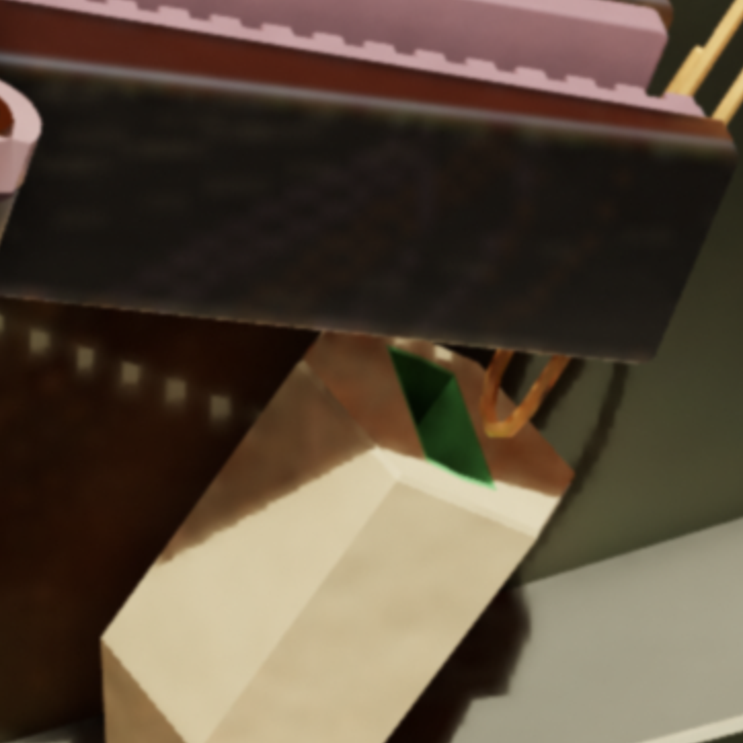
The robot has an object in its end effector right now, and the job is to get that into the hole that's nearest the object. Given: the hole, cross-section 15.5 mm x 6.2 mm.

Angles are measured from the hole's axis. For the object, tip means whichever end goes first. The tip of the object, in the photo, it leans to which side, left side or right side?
right
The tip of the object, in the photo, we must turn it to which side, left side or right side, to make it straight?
left
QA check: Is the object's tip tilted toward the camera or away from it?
The tip is tilted 2° away from the camera.
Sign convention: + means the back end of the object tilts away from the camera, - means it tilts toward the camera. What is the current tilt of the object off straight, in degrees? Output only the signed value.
-2
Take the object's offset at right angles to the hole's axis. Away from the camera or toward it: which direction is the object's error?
Toward the camera.
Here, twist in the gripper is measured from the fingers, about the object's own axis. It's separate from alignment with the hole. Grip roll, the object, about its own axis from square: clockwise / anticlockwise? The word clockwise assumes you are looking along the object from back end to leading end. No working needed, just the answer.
clockwise
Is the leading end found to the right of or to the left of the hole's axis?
right
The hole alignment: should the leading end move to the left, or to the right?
left
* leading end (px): (485, 424)
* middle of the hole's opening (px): (440, 416)
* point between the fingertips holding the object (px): (617, 164)
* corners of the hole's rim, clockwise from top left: (388, 346), (452, 373), (493, 488), (428, 461)
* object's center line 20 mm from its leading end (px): (615, 229)
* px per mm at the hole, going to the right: 12.7
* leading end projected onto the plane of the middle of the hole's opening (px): (471, 444)
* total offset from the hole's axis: 3.3 mm
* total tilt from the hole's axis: 3 deg
